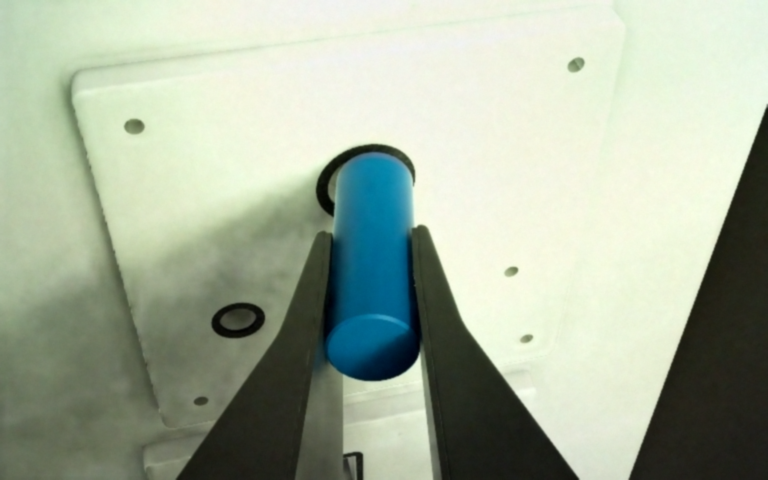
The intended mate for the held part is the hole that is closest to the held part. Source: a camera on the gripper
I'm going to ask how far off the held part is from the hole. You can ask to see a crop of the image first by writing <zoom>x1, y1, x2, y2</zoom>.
<zoom>250, 0, 670, 420</zoom>
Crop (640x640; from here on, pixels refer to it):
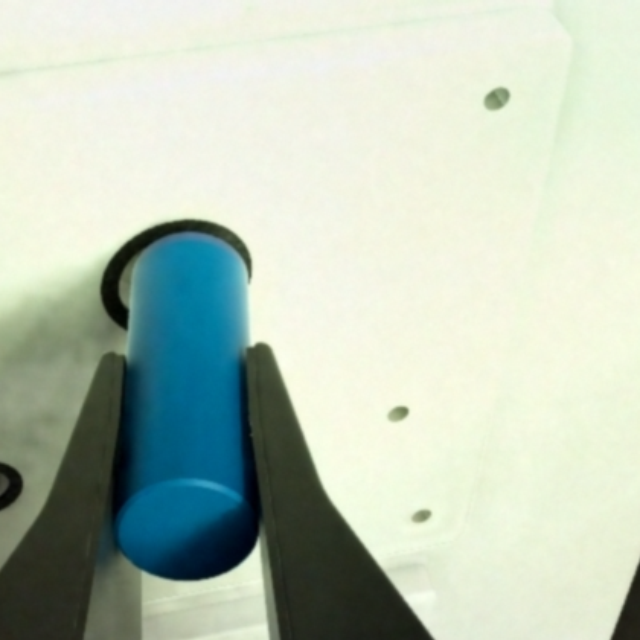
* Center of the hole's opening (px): [177, 281]
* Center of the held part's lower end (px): [190, 278]
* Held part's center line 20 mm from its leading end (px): [189, 369]
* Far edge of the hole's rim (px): [191, 321]
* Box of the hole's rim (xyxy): [119, 234, 235, 325]
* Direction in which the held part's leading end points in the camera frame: [0.00, -0.63, 0.78]
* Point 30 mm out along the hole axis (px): [228, 431]
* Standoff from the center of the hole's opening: 6.7 mm
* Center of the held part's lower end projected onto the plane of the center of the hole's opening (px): [179, 248]
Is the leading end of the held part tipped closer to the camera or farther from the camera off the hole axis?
Farther
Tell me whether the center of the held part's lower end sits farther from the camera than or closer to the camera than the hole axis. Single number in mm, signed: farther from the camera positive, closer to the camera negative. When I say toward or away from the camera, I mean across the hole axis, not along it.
-5.9
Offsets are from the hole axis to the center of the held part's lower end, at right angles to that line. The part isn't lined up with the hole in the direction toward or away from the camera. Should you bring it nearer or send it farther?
Farther
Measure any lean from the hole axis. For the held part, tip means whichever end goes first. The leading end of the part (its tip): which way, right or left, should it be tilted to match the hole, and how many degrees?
Left, 11°
